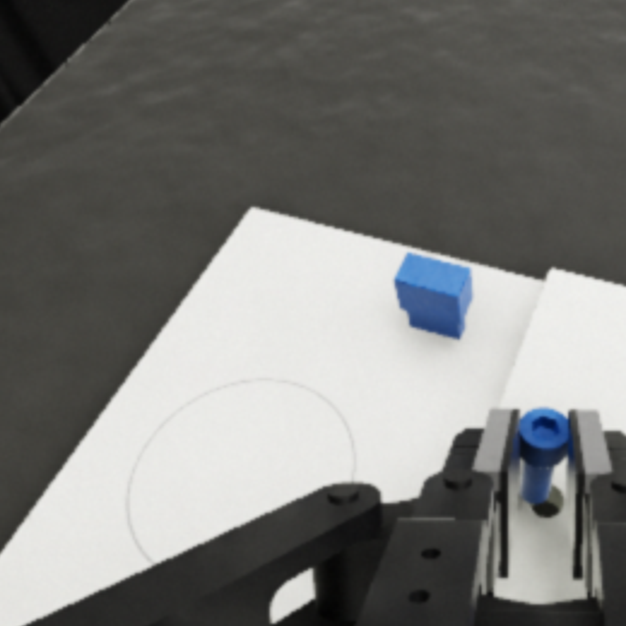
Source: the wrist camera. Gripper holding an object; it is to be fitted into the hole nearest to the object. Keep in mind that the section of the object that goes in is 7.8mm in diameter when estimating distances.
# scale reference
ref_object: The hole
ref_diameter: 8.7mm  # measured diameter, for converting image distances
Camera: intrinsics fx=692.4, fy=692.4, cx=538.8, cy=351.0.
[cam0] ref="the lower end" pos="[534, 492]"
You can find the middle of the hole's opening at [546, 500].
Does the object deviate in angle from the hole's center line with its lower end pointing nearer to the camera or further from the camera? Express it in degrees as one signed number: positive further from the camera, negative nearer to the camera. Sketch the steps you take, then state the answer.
If it were straight, the object would be seen about 21° from end-on
It's seen about 34° from end-on
Its top leans 34 - 21 = 13° further from the camera, so its lower end points nearer to the camera
Answer: -13
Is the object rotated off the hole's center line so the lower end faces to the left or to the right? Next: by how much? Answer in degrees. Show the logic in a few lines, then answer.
Lower end at [534, 492]
20 mm back along its center line: [542, 444]
If it were straight, that would be at [536, 460]
The difference has a component of 4.2 px to the right
At about 4.27 px/mm, that's 4.2 / 4.27 = 1.0 mm
Its top leans asin(1.0 / 20) = 3° that way, so its lower end points to the left
Answer: 3 deg left
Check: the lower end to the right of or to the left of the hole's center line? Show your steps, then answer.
Lower end at [534, 492], hole at [546, 500]
Gap along the axis ≈ 2.3 mm
Pushed straight in, it lands at [534, 495]
Its miss has a component of 13.0 px to the left
Scale that way ≈ 3.86 px/mm
Offset = 13.0 / 3.86 = 3.4 mm
Answer: Left
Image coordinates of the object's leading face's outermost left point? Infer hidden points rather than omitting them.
[519, 490]
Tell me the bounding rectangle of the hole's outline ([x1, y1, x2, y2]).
[529, 484, 563, 516]
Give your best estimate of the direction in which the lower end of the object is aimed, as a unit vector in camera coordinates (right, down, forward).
[-0.10, 0.70, 0.71]
